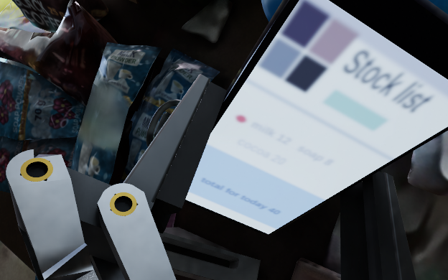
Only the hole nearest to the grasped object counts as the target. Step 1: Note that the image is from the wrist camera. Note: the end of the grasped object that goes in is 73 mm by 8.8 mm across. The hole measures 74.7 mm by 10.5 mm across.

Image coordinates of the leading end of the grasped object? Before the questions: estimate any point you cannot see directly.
[220, 211]
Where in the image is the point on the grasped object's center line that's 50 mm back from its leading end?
[256, 177]
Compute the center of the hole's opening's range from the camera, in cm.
30.0 cm
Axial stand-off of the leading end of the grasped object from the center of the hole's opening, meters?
Hard to tell when looking along the axis: probably 0.094 to 0.125 m. A look from the side would settle it.
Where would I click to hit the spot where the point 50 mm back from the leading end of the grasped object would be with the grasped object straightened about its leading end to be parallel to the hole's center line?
[245, 189]
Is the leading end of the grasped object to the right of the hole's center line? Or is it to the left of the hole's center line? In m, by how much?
left, 0.009 m
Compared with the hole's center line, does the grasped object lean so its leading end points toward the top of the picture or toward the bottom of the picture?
down
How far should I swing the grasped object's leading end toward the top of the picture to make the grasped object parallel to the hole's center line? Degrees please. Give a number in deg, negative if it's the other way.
8
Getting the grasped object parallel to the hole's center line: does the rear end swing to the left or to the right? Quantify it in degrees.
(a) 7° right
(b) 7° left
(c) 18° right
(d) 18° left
b
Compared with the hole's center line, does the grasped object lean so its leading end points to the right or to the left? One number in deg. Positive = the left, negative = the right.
7
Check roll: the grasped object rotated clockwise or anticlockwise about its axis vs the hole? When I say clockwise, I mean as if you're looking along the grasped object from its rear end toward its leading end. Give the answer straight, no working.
clockwise
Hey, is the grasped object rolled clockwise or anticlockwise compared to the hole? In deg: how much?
clockwise, 3°
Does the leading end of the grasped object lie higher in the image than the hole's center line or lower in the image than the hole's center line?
higher
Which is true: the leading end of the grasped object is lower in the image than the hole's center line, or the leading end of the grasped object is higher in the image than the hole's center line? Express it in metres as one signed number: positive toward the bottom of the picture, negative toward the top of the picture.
-0.015
